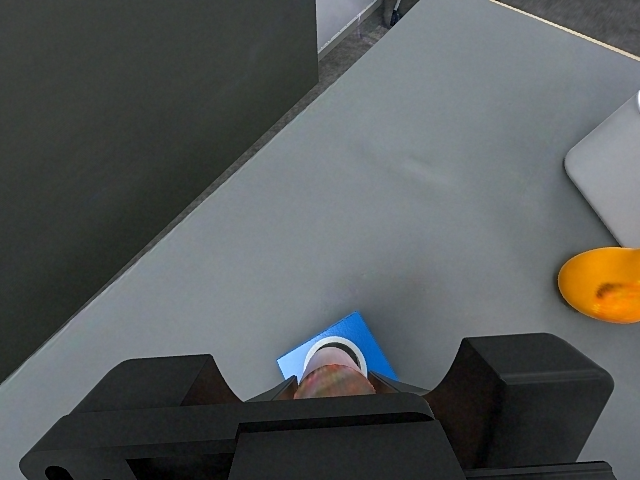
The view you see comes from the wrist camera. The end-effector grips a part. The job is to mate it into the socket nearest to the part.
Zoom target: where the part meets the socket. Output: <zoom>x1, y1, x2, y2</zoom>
<zoom>290, 340, 400, 450</zoom>
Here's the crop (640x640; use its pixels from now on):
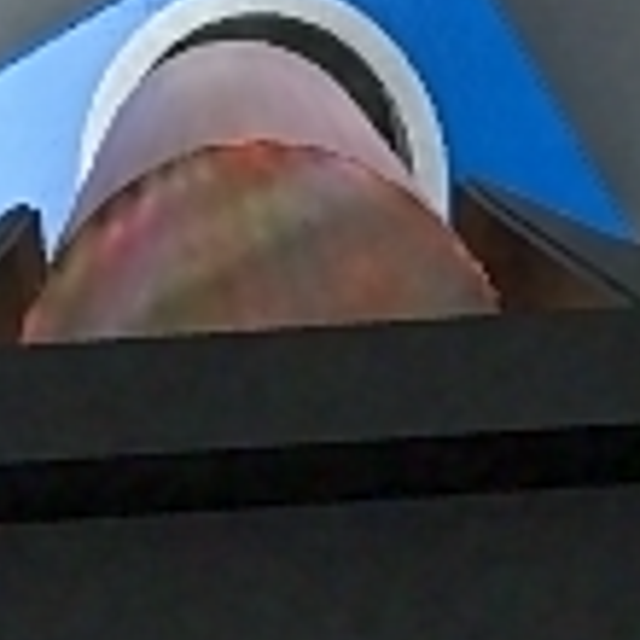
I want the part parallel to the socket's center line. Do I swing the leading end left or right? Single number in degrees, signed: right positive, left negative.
1
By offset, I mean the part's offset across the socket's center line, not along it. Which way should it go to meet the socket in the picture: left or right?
Right
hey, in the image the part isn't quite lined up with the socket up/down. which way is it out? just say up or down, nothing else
down
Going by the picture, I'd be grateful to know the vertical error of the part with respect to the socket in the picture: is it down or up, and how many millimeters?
Down, 3 mm
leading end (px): (239, 203)
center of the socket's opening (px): (262, 177)
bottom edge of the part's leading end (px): (242, 379)
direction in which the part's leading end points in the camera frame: [0.02, 0.33, 0.94]
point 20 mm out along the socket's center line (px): (267, 206)
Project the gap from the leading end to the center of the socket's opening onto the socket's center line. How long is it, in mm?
Unclear from nearly end-on: about 0 to 8 mm. A look from the side would help.
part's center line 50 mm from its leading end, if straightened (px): (246, 300)
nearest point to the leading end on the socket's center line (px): (263, 179)
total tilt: 1°
